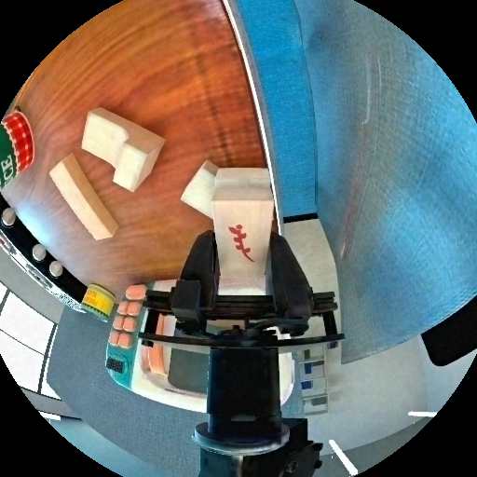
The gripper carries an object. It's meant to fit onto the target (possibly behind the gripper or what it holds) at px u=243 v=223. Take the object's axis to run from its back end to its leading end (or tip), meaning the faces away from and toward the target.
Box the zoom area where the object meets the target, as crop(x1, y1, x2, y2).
crop(150, 140, 310, 300)
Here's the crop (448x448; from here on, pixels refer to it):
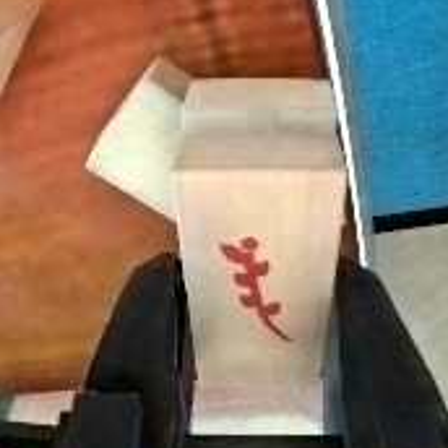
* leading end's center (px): [259, 255]
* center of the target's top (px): [260, 233]
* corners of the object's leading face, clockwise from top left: [181, 132], [337, 133], [314, 344], [203, 343]
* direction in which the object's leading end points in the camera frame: [0.02, -0.67, 0.74]
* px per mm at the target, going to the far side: 3.4
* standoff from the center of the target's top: 3 mm
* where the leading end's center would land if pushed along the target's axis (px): [259, 246]
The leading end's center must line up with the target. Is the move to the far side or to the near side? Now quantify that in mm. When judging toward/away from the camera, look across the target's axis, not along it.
4 mm to the near side
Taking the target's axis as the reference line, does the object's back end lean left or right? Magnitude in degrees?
1° right
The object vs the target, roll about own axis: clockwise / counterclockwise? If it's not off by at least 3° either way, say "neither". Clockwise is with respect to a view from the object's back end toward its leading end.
neither
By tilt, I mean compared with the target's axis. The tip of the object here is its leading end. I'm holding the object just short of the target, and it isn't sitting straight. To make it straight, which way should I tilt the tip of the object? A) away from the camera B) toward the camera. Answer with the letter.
B
